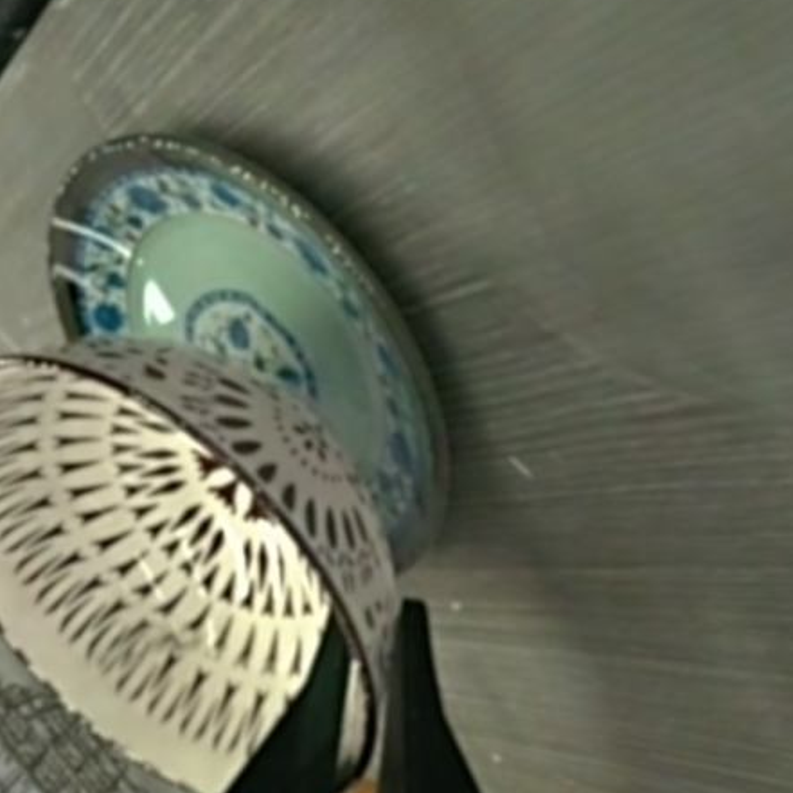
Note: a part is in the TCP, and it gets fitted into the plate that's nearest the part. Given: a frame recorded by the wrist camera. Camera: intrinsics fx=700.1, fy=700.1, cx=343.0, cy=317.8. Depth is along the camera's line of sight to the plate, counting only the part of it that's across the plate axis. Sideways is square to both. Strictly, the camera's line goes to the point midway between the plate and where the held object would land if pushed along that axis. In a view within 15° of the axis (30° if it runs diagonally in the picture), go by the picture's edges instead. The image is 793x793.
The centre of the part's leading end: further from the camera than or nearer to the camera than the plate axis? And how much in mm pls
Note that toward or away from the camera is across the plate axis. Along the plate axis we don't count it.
17.8 mm nearer
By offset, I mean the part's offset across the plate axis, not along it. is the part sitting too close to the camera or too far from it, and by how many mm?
too close to the camera, 17.8 mm
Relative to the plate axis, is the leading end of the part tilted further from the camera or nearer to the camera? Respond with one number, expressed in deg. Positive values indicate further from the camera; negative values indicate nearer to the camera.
10
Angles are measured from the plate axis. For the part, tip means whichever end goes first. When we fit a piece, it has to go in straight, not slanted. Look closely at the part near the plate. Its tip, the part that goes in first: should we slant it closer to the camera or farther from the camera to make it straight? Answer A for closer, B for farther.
A
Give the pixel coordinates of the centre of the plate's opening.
(215, 389)
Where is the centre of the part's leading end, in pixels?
(275, 447)
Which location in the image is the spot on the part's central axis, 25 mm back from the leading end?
(222, 503)
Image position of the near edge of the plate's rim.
(342, 267)
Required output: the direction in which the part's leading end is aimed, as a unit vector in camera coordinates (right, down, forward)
[0.45, -0.40, 0.80]
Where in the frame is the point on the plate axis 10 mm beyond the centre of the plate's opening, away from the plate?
(191, 407)
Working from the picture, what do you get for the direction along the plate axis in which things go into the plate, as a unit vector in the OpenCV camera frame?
[0.57, -0.45, 0.69]
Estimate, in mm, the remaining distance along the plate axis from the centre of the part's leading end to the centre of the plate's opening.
8.0 mm
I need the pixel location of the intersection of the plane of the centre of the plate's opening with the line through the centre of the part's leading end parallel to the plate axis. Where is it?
(293, 431)
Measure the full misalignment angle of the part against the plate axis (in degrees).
10
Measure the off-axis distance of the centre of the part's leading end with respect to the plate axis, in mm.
29.9
